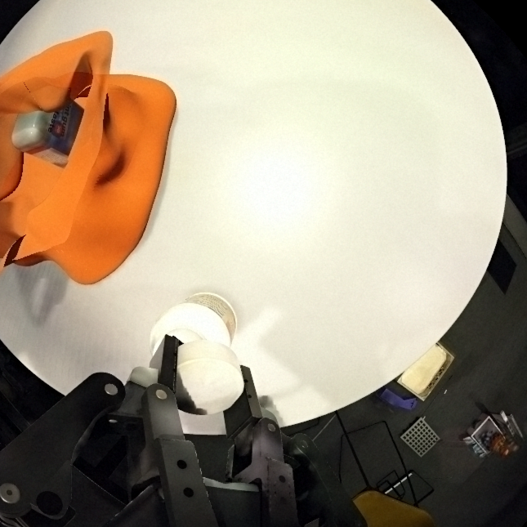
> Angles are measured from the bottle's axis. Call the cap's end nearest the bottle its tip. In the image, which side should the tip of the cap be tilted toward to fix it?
Right
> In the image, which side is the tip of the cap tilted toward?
Left
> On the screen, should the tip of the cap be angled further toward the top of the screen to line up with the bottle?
No
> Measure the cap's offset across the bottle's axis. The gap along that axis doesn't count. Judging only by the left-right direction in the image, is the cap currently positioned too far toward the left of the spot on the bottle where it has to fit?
No
